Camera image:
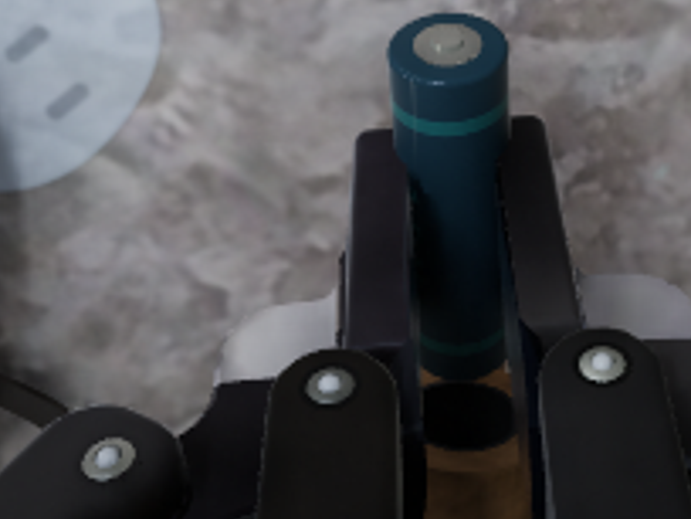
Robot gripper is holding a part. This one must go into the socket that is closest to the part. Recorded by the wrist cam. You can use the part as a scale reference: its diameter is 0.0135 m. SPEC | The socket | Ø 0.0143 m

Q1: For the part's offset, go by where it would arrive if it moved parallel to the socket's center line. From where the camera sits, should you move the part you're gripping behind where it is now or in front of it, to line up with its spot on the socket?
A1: In front

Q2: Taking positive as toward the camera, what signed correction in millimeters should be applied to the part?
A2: +4.0 mm

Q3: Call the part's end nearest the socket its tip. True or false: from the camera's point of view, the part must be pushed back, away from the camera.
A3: False

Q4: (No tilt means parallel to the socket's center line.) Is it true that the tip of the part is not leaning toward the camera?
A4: Yes

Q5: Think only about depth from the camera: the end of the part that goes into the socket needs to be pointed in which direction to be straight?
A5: Toward the camera

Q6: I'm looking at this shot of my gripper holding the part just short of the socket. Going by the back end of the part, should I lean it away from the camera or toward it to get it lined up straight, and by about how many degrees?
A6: Away from the camera, 18°

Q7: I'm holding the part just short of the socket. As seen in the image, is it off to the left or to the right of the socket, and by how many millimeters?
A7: To the left, 0.7 mm

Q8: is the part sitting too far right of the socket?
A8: no

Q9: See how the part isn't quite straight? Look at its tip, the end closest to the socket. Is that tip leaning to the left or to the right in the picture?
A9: Right
